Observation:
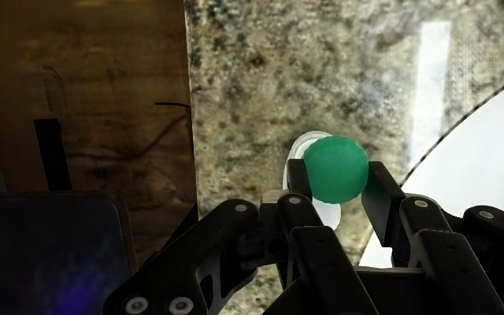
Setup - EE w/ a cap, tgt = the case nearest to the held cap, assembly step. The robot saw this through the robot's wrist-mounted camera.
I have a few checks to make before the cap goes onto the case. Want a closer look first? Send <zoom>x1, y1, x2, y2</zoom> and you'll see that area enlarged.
<zoom>270, 110, 390, 230</zoom>
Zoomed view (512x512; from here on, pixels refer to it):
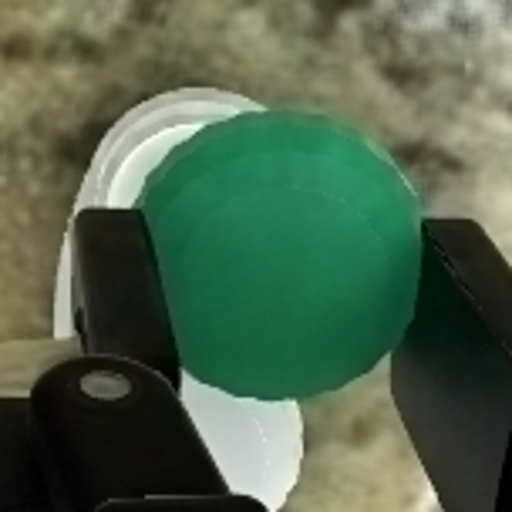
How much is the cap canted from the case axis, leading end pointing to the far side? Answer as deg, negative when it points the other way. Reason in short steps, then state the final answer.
Leading end at (270, 246)
10 mm back along its center line: (281, 283)
If it were straight, that would be at (278, 273)
The difference has a component of 10.4 px to the far side
At about 9.22 px/mm, that's 10.4 / 9.22 = 1.1 mm
Its back end leans asin(1.1 / 10) = 6° that way, so its leading end points to the near side
Final answer: -6
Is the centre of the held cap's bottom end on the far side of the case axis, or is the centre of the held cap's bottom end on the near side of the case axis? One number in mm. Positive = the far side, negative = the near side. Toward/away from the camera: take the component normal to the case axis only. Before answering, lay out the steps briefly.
Leading end at (270, 246), case at (199, 214)
Gap along the axis ≈ 29.5 mm
Pushed straight on, it lands at (254, 179)
Its miss has a component of 25.1 px to the near side
Scale that way ≈ 7.53 px/mm
Offset = 25.1 / 7.53 = 3.3 mm
Final answer: -3.3
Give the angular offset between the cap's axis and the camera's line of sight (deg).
24°
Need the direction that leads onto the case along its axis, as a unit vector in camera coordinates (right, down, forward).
[0.14, -0.26, 0.96]
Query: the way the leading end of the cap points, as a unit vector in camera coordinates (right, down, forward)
[0.10, -0.36, 0.93]
